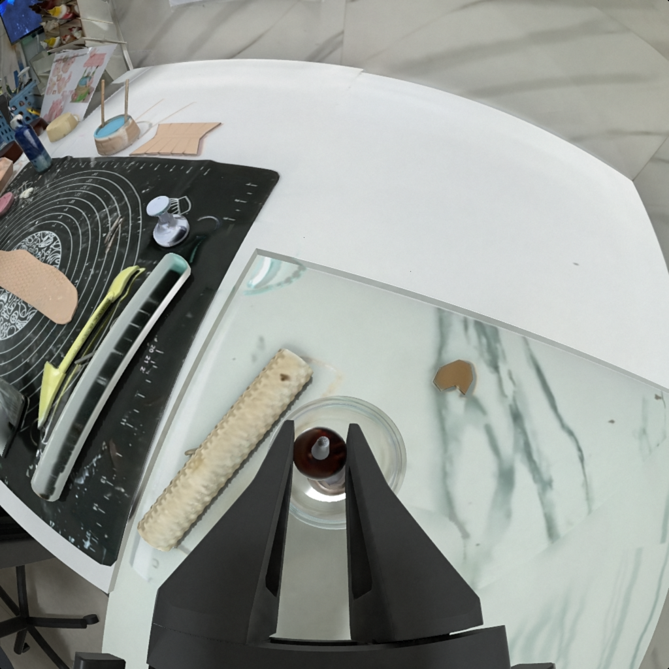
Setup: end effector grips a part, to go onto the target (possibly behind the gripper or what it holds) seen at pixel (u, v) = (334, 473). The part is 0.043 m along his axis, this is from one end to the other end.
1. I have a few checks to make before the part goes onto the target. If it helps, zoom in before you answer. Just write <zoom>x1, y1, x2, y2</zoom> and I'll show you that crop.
<zoom>260, 410, 370, 520</zoom>
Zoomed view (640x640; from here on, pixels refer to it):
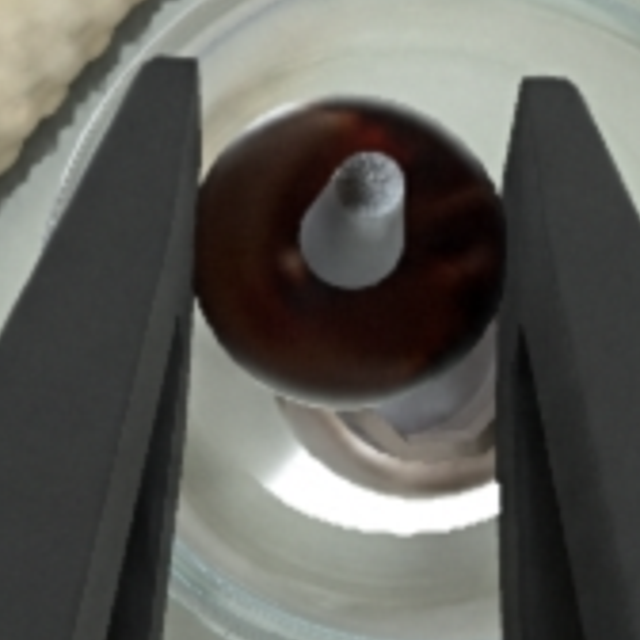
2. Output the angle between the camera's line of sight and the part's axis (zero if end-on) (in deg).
6°
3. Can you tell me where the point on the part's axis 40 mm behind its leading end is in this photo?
(366, 190)
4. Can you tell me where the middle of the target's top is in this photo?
(436, 365)
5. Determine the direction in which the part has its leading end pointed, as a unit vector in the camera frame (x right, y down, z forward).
[-0.08, 0.46, 0.89]
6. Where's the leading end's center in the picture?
(341, 268)
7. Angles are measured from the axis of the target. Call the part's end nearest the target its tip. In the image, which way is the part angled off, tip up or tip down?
Tip down
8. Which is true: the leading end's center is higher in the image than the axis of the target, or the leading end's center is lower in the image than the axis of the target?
Higher
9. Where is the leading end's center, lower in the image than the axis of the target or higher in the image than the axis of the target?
Higher
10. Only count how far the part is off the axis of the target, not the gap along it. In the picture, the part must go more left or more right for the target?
More right
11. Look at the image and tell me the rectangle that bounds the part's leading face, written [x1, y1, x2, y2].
[196, 130, 485, 409]
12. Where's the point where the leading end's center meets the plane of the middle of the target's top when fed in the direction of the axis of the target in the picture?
(339, 271)
